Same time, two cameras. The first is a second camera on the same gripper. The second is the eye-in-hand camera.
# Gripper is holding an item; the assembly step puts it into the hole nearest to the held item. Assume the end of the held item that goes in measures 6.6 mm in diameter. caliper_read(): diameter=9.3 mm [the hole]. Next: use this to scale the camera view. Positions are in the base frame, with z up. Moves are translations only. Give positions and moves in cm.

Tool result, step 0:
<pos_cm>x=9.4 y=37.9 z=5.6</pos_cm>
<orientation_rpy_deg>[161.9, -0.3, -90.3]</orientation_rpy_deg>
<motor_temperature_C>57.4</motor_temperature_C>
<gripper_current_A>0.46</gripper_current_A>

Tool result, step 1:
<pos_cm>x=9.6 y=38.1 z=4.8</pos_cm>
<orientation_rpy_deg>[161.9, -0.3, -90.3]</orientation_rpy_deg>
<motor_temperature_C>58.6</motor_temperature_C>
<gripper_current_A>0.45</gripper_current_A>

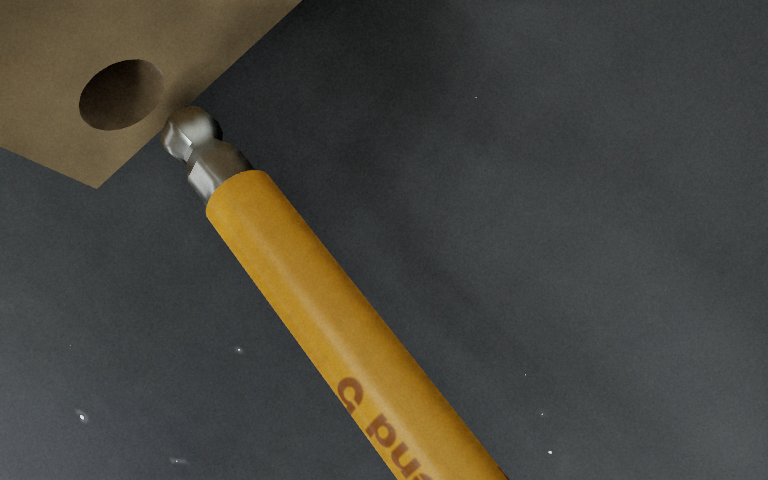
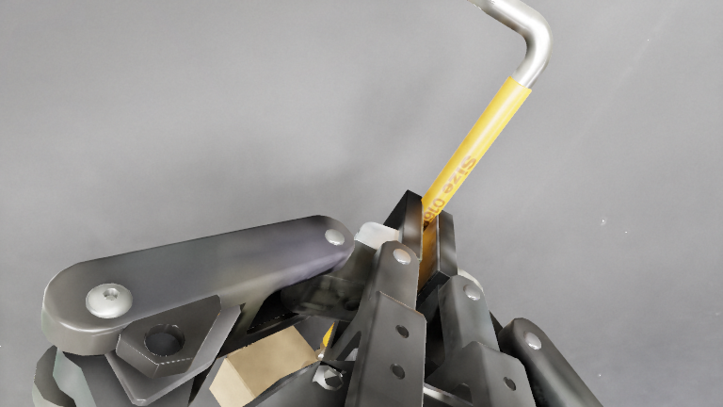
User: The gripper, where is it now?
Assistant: x=9.6 y=38.1 z=4.8
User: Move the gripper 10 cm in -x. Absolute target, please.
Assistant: x=-0.4 y=38.1 z=4.8
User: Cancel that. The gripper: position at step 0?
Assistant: x=9.4 y=37.9 z=5.6
